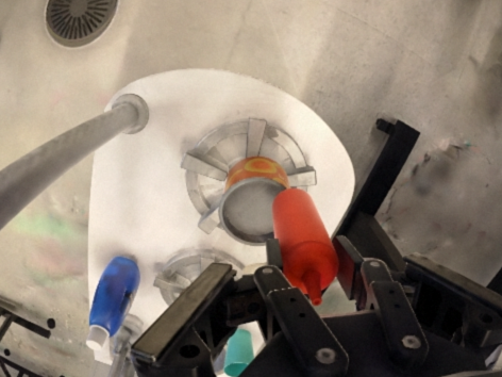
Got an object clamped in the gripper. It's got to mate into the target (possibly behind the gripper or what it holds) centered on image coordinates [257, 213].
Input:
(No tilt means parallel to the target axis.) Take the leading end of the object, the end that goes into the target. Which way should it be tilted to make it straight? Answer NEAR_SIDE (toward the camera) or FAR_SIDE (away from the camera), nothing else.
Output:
NEAR_SIDE
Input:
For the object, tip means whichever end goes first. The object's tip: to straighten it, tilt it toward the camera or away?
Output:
Toward, by 5°.
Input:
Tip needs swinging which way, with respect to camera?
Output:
Toward the camera.
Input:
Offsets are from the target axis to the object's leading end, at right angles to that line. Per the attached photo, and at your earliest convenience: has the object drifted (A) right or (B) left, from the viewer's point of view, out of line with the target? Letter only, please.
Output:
A
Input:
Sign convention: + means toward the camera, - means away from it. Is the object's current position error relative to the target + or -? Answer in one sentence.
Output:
The error is +.
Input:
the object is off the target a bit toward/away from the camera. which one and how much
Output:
toward, 4 mm
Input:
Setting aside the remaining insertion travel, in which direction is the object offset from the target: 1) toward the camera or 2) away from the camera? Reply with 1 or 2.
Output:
1
